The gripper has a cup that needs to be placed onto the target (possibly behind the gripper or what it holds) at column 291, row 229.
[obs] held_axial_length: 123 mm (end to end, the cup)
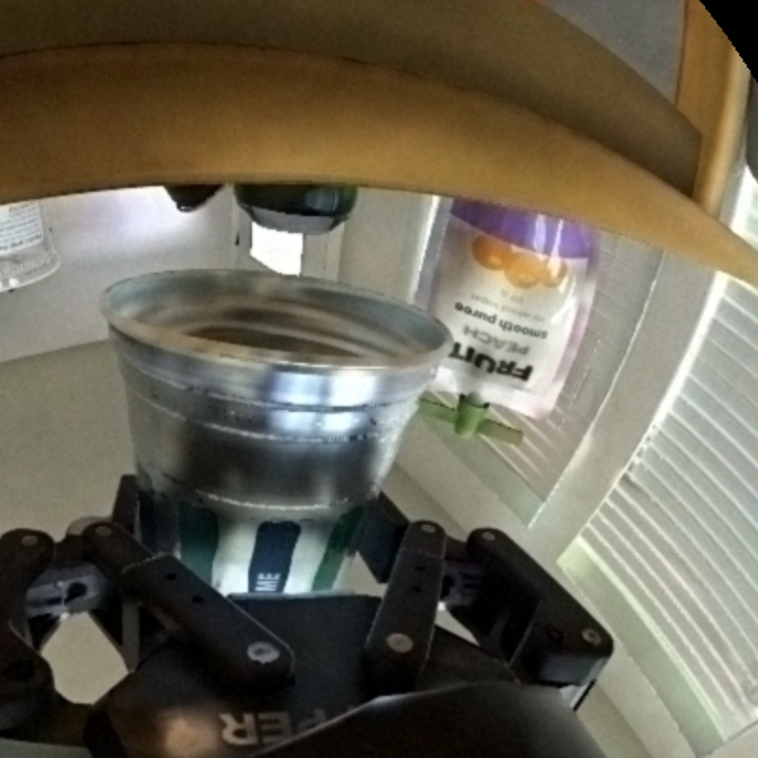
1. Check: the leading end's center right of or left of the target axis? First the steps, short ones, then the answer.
Leading end at (278, 297), target at (291, 229)
Gap along the axis ≈ 19.3 mm
Pushed straight on, it lands at (284, 229)
Its miss has a component of 7.6 px left
Scale that way ≈ 3.94 px/mm
Offset = 7.6 / 3.94 = 1.9 mm
Answer: left
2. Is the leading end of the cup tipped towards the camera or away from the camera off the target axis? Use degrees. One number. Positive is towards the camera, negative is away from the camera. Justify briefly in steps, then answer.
Leading end at (278, 297)
50 mm back along its center line: (259, 456)
If it were straight, that would be at (262, 438)
The difference has a component of 20.0 px towards the camera
At about 2.05 px/mm, that's 20.0 / 2.05 = 9.8 mm
Its rear end leans asin(9.8 / 50) = 11° that way, so its leading end points away from the camera
Answer: -11
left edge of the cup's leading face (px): (109, 283)
